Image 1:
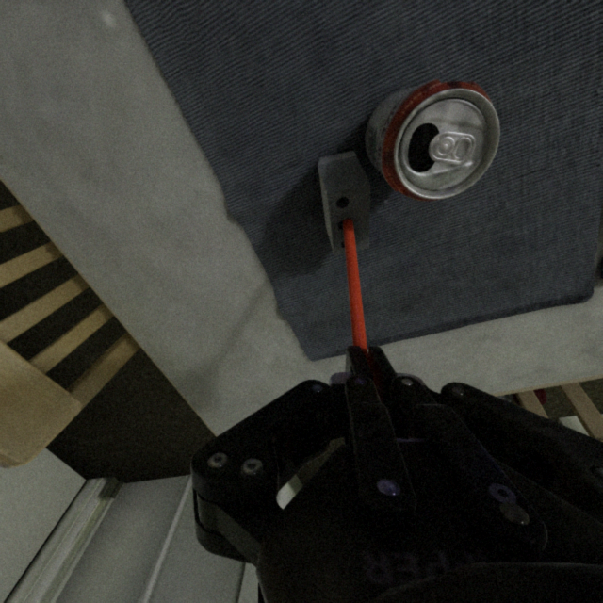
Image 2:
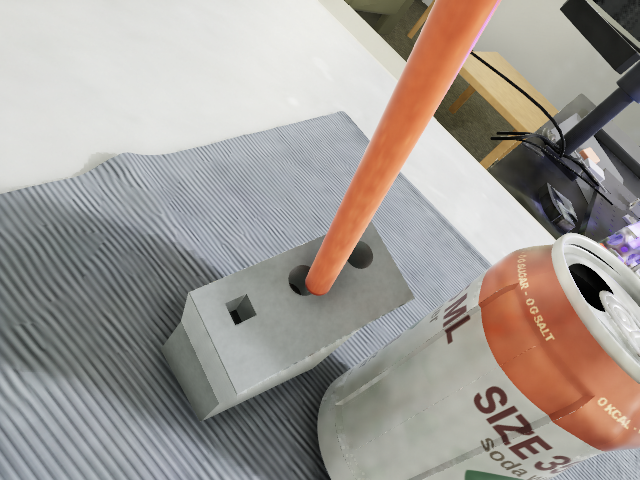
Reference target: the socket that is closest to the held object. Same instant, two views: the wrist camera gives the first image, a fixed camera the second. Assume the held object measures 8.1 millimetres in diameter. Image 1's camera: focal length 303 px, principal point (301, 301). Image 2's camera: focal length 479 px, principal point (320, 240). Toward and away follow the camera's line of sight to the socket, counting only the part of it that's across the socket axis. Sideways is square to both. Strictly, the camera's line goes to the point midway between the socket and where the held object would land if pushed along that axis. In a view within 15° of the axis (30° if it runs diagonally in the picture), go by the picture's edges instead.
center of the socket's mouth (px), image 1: (344, 224)
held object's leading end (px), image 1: (347, 221)
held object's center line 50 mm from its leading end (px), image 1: (352, 268)
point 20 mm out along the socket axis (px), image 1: (349, 241)
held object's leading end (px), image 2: (317, 284)
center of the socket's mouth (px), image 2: (303, 280)
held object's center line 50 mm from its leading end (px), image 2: (366, 191)
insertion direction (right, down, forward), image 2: [-0.31, 0.35, 0.88]
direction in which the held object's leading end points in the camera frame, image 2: [-0.22, 0.49, 0.84]
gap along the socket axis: 0.7 mm
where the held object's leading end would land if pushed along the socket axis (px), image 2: (316, 284)
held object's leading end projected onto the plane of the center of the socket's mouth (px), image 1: (347, 221)

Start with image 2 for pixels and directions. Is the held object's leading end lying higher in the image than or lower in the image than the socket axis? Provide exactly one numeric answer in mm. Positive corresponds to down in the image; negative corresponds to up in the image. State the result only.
1.1

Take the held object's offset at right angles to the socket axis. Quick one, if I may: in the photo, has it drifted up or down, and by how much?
Down, 1.1 mm

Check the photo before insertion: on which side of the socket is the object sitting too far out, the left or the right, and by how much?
The right, 4.2 mm

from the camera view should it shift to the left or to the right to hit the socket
to the left

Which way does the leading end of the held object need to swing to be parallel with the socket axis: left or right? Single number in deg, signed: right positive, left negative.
-5

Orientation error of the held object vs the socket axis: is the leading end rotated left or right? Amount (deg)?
right, 5°

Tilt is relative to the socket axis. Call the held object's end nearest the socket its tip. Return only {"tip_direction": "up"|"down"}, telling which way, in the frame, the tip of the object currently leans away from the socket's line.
{"tip_direction": "down"}
